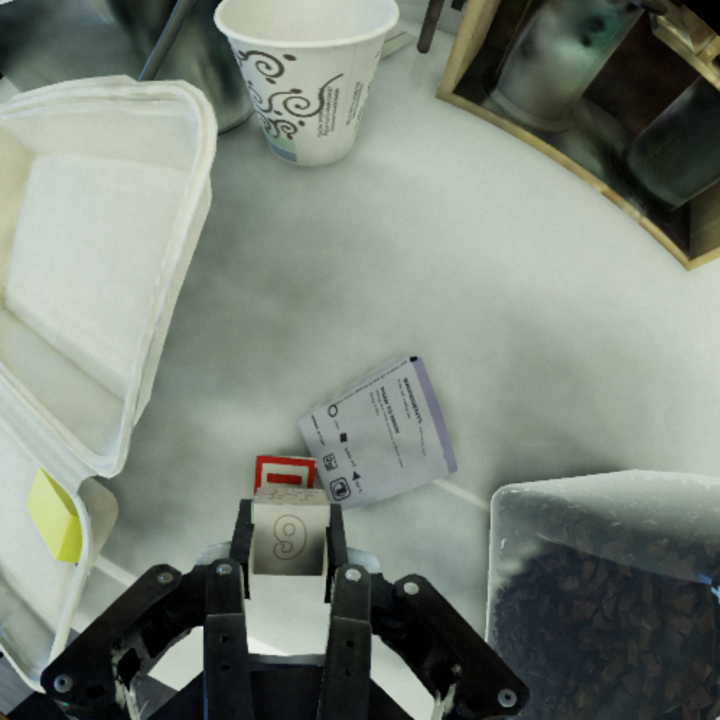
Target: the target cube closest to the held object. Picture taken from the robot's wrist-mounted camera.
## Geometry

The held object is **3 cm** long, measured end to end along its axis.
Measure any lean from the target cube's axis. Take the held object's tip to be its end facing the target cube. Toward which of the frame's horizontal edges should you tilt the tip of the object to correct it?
Toward the bottom edge
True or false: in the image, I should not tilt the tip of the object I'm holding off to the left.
True
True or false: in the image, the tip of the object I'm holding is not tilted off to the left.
False
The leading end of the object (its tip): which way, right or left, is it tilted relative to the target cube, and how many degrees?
Left, 3.7°
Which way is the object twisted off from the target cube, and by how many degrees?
Counterclockwise, 2.2°
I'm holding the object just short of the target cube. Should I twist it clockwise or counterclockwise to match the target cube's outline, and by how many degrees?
Clockwise, 2.2 degrees.
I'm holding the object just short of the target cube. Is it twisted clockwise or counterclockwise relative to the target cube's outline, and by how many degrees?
Counterclockwise, 2.2 degrees.
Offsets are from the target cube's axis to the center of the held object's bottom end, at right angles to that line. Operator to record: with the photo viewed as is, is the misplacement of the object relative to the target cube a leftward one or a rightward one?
Rightward
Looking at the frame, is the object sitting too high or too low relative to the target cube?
Too low
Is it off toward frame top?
No
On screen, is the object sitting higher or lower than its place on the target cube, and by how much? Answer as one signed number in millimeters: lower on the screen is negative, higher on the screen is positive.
-13.0 mm
